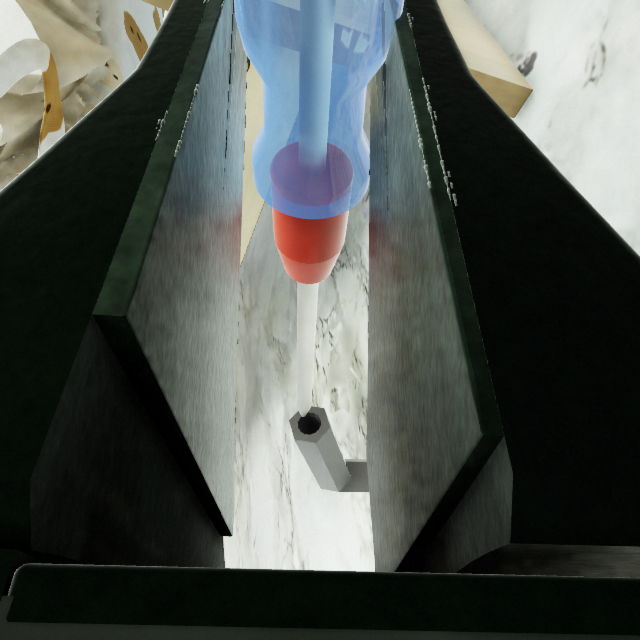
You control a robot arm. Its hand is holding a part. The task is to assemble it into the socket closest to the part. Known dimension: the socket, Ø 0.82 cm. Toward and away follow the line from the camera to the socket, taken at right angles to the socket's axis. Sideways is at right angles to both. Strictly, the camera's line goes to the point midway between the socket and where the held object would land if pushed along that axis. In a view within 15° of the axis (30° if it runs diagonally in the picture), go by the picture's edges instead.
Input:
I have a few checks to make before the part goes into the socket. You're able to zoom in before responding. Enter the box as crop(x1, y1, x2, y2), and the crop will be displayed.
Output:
crop(240, 360, 350, 470)
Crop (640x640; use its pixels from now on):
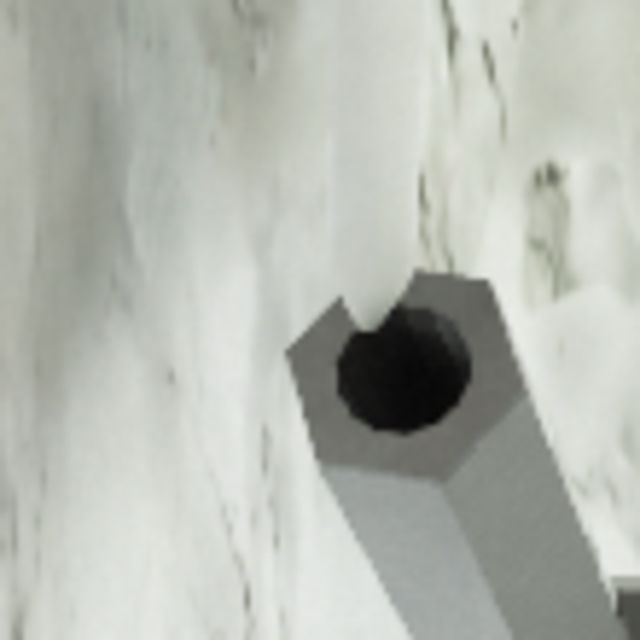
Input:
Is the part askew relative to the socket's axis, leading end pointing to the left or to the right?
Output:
Left
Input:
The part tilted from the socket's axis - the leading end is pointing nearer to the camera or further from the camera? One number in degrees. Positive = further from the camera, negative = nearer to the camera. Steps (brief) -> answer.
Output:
Leading end at (368, 320)
30 mm back along its center line: (376, 87)
If it were straight, that would be at (245, 60)
The difference has a component of 72.0 px nearer to the camera
At about 17.07 px/mm, that's 72.0 / 17.07 = 4.2 mm
Its tail end leans asin(4.2 / 30) = 8° that way, so its leading end points further from the camera
Final answer: 8
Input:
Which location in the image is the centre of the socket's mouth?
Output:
(403, 369)
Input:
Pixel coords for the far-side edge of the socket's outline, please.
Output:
(377, 312)
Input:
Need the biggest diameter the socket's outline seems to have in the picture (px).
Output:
140 px
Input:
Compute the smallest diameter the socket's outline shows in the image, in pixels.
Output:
124 px
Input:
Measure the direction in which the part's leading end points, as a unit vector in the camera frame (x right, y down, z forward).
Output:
[-0.04, 0.52, 0.85]
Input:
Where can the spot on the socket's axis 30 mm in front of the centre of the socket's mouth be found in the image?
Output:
(290, 124)
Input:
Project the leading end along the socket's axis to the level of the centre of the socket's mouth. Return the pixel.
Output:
(394, 374)
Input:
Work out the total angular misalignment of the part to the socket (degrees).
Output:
13°
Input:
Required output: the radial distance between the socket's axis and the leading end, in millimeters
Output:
0.6 mm
